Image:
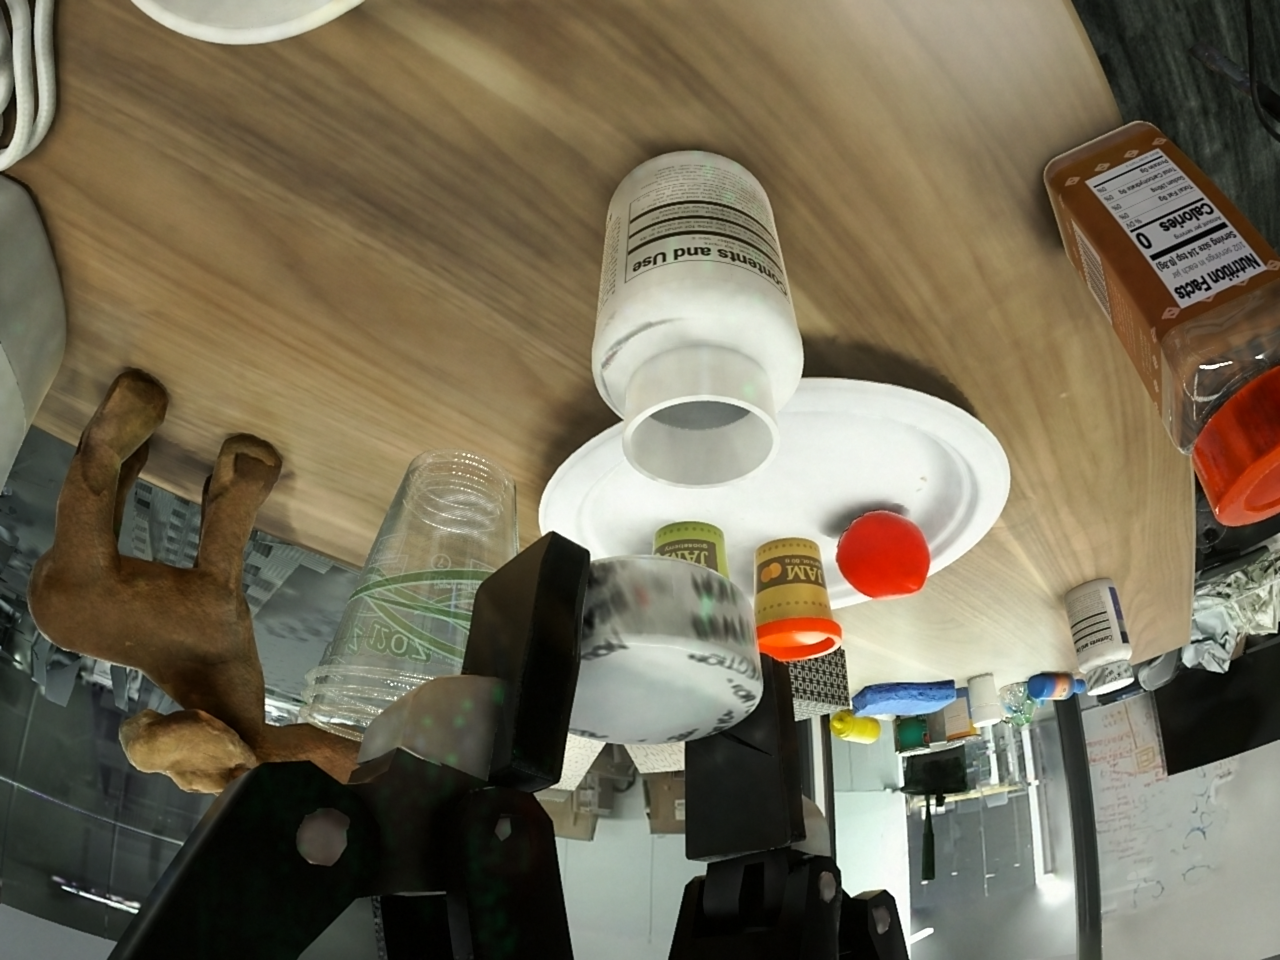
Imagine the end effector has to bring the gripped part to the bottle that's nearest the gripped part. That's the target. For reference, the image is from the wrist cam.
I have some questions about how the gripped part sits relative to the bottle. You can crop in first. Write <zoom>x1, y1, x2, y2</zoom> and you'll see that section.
<zoom>400, 310, 840, 750</zoom>
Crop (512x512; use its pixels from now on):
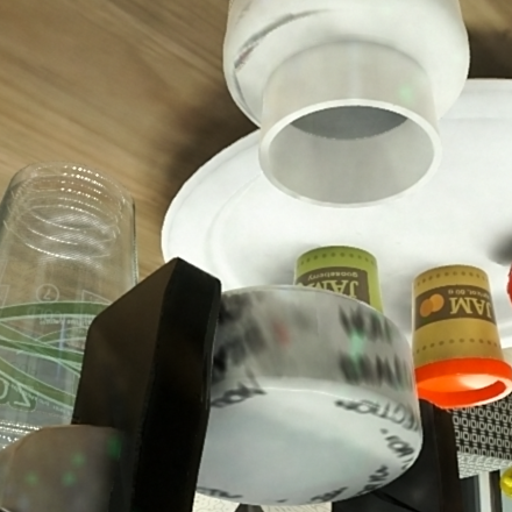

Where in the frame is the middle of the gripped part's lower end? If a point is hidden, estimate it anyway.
(280, 360)

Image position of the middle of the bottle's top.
(350, 159)

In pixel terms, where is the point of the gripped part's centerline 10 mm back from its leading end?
(280, 418)

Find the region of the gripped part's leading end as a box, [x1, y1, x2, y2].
[152, 278, 410, 420]

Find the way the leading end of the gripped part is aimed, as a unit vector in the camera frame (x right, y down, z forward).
[0.01, -0.70, 0.72]

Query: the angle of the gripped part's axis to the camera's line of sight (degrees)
57

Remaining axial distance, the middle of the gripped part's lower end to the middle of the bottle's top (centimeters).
3.43 cm

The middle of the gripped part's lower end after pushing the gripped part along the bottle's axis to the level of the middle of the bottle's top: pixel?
(285, 171)

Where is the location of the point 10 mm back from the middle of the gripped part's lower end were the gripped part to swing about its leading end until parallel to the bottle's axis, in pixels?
(279, 424)

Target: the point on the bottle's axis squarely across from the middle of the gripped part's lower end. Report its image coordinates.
(356, 352)

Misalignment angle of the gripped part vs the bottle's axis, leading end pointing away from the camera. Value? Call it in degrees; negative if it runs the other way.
13

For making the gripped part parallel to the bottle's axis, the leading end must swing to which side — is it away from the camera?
No

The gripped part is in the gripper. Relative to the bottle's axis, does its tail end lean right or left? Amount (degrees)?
1° right

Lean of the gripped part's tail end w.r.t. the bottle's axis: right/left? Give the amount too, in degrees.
1° right

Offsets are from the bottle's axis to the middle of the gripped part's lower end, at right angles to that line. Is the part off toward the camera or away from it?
away

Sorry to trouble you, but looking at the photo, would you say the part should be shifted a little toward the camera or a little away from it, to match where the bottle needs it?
toward
